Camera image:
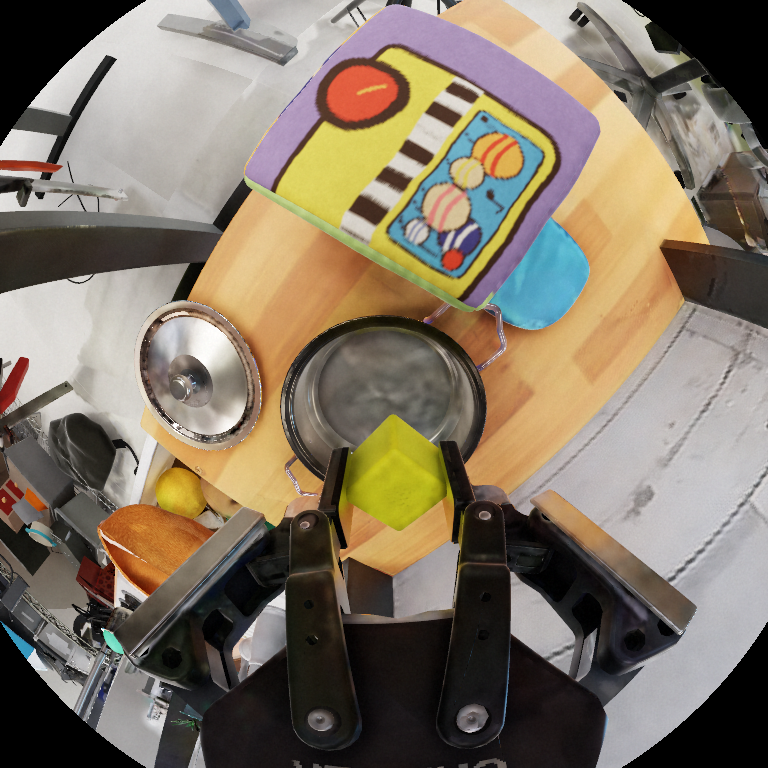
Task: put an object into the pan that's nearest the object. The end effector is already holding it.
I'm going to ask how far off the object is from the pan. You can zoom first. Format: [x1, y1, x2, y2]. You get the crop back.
[150, 210, 590, 650]
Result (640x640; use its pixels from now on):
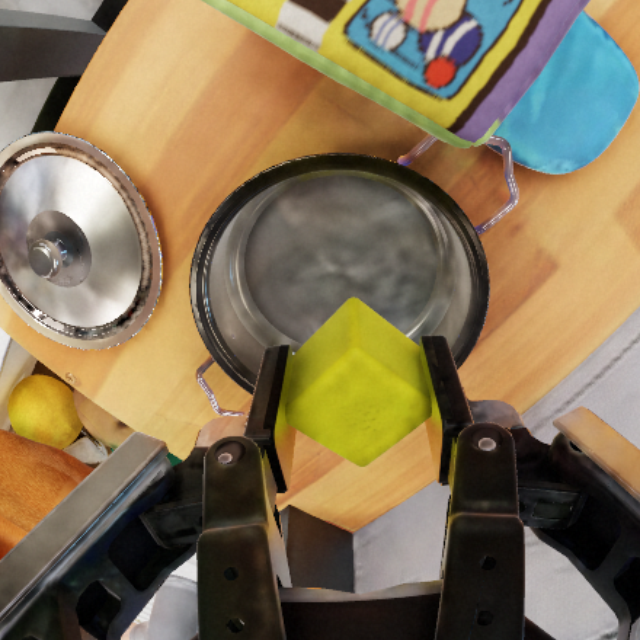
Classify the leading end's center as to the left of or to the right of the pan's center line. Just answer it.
Right
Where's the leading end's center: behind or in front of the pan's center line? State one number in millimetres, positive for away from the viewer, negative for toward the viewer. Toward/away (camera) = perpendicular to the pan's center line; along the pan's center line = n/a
6.1
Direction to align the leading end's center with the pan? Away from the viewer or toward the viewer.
Toward
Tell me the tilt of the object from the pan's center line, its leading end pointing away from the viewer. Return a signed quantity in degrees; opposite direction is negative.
1
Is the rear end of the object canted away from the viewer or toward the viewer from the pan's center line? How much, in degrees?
1° toward
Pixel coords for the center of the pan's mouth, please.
(338, 308)
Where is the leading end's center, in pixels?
(357, 353)
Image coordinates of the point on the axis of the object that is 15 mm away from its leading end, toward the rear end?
(358, 383)
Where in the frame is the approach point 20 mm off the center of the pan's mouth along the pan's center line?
(337, 341)
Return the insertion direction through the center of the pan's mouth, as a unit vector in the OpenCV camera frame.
[0.01, -0.38, 0.93]
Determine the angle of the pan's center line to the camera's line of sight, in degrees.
29
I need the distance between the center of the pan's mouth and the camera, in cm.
14.7 cm
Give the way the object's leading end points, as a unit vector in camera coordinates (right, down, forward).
[0.01, -0.36, 0.93]
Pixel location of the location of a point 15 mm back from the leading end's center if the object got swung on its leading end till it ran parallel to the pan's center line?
(358, 384)
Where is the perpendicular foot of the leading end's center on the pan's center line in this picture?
(338, 336)
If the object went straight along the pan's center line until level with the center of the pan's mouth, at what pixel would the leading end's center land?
(355, 323)
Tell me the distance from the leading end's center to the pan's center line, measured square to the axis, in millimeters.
8.3
